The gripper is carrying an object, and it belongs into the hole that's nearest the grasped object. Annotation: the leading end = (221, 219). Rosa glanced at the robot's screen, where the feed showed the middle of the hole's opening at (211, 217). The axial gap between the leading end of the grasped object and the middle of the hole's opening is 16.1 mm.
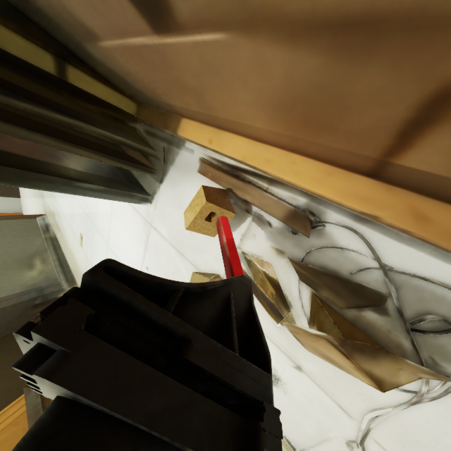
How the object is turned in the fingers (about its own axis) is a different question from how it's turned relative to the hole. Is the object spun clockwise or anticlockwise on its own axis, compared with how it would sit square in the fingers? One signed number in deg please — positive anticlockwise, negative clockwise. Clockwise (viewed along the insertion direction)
21
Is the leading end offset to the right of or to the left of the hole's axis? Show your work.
Leading end at (221, 219), hole at (211, 217)
Gap along the axis ≈ 16.1 mm
Pushed straight in, it lands at (219, 212)
Its miss has a component of 8.6 px to the right
Scale that way ≈ 0.61 px/mm
Offset = 8.6 / 0.61 = 14.1 mm
Answer: Right
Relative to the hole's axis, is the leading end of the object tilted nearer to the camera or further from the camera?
Further
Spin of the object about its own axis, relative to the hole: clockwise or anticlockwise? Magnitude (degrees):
22 deg anticlockwise
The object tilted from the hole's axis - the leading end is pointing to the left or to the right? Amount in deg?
4 deg right
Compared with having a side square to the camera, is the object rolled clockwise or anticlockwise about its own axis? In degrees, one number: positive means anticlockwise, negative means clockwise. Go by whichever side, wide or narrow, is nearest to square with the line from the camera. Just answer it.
-24
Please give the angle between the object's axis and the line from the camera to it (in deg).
43
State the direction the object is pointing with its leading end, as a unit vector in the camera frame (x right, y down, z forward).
[-0.17, -0.69, 0.70]
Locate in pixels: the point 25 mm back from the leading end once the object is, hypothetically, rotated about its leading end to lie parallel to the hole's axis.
(225, 231)
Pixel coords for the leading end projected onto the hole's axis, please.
(213, 224)
